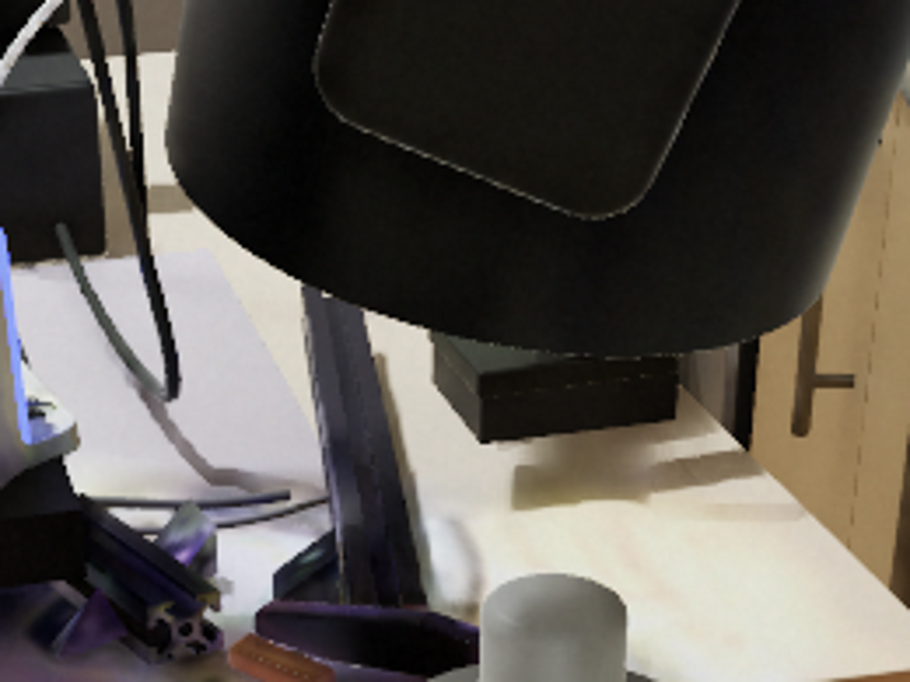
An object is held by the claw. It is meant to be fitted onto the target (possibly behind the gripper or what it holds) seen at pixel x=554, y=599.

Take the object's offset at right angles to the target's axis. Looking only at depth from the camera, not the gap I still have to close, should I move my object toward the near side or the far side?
Toward the near side.
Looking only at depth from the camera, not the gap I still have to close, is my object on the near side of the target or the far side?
It's on the far side.
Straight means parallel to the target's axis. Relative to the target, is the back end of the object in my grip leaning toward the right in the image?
Yes
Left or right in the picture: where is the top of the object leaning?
Right
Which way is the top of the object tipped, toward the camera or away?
toward
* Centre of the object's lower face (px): (496, 184)
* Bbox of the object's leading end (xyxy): [163, 44, 831, 359]
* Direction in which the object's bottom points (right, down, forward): [-0.13, 0.78, 0.62]
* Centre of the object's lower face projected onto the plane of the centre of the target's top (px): (488, 575)
